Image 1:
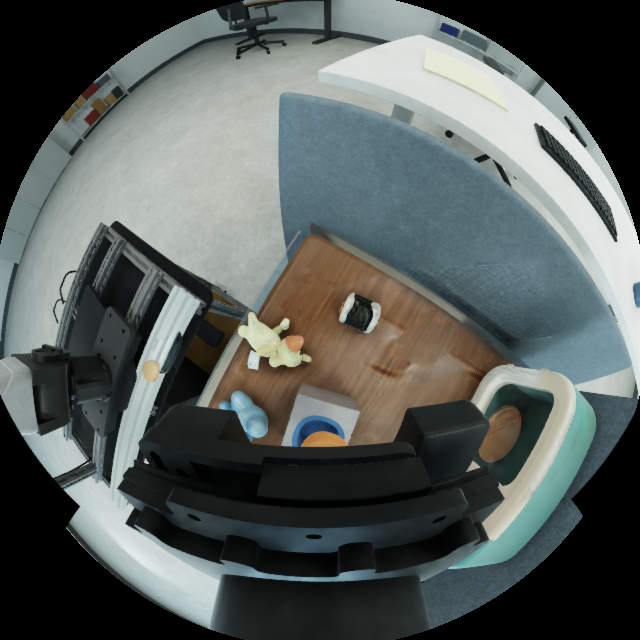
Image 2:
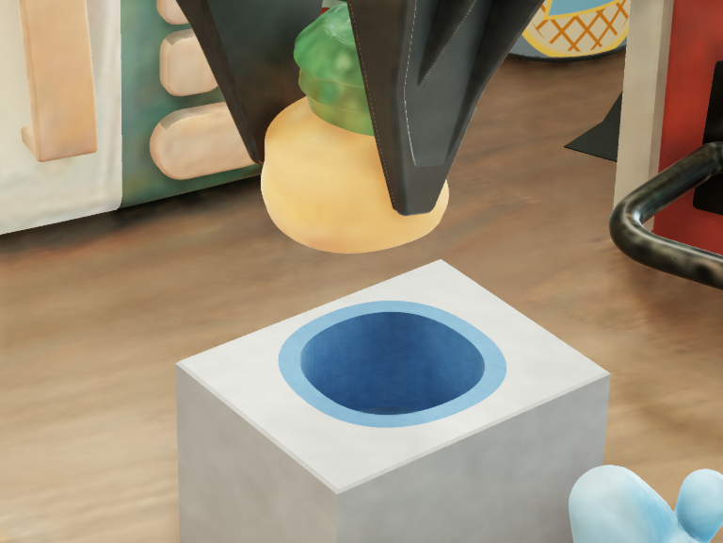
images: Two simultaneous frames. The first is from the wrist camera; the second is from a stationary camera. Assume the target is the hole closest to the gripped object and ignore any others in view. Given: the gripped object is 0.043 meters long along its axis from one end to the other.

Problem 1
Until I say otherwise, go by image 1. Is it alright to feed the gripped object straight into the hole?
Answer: No. Shift the gripped object 5 mm to the left and 8 mm away from the viewer. Then guide it straight in.
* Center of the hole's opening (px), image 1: x=318, y=439
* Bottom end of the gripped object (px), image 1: x=324, y=452
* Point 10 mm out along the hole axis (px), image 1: x=317, y=444
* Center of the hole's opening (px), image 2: x=391, y=362
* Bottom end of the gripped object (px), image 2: x=352, y=210
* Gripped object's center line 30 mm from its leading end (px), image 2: x=358, y=82
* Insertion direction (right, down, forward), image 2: [-0.02, 0.85, 0.52]
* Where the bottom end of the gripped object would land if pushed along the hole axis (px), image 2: x=349, y=369
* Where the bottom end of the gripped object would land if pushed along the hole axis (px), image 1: x=324, y=432
